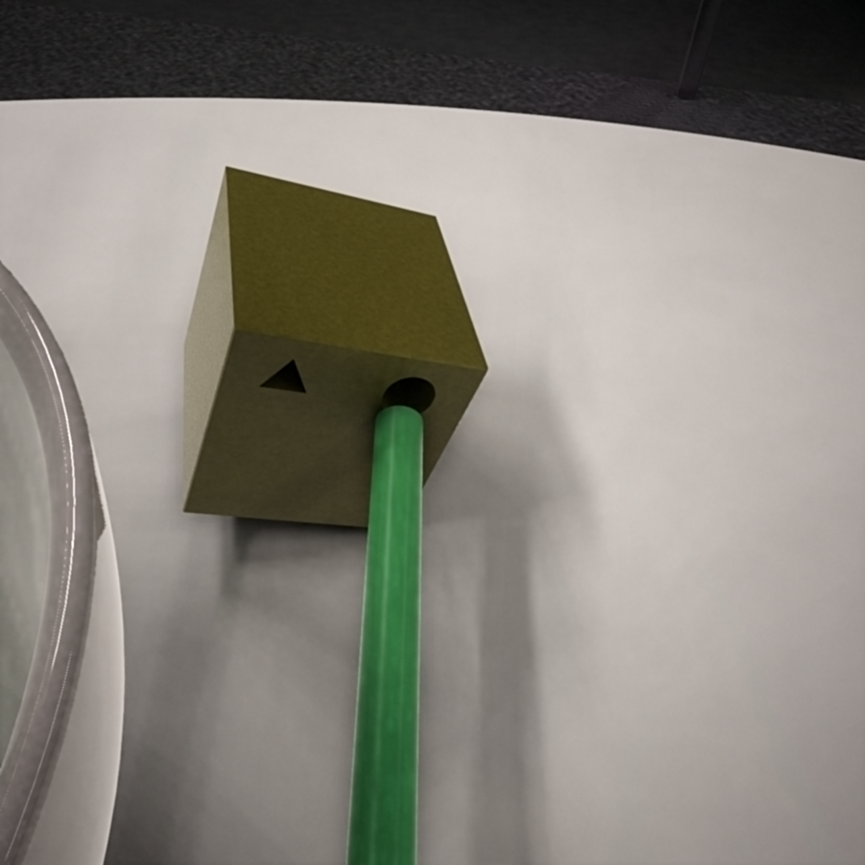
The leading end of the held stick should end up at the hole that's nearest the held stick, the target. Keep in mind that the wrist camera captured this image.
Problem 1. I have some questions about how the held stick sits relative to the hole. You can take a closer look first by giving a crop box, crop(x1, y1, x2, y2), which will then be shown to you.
crop(300, 310, 500, 510)
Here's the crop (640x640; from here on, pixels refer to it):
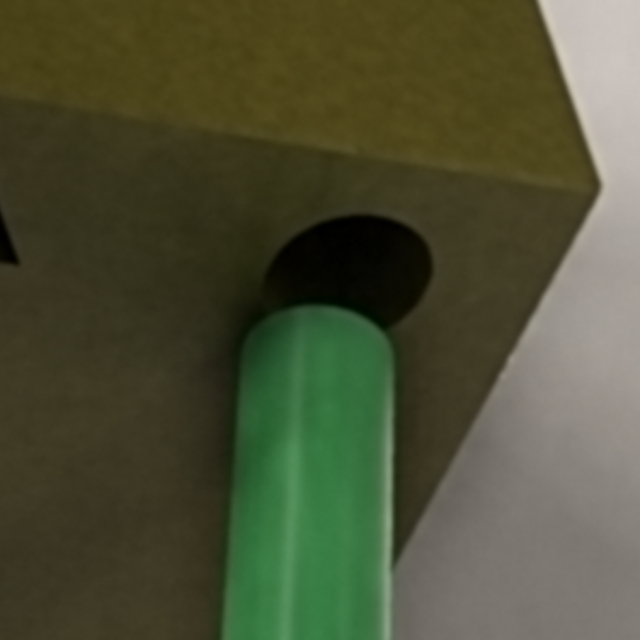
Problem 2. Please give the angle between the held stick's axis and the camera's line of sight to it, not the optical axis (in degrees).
47
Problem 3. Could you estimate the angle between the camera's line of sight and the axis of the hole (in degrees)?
46
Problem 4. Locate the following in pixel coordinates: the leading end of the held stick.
x=317, y=358
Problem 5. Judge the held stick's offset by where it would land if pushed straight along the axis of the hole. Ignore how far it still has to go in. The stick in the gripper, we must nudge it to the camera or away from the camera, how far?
To the camera, 4.3 mm.
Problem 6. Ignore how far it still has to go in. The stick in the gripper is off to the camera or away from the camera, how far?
Away from the camera, 4.3 mm.
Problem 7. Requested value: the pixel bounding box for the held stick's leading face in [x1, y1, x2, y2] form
[241, 305, 393, 409]
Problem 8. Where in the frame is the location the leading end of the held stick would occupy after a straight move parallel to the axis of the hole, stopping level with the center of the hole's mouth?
x=314, y=345
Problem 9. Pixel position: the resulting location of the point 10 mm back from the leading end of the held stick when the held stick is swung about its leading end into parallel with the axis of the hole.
x=349, y=500
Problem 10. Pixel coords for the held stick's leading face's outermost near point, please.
x=304, y=305
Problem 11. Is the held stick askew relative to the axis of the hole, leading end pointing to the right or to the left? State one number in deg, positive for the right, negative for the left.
11
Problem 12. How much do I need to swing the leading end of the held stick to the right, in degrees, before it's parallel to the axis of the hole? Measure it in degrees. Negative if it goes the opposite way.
-11
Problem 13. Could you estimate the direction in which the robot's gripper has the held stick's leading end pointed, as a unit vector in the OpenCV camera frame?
[0.01, -0.74, 0.68]
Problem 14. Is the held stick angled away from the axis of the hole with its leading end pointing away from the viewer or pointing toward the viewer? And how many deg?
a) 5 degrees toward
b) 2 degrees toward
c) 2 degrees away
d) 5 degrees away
c
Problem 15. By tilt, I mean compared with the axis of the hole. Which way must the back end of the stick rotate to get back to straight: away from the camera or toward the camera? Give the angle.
Away from the camera, 2°
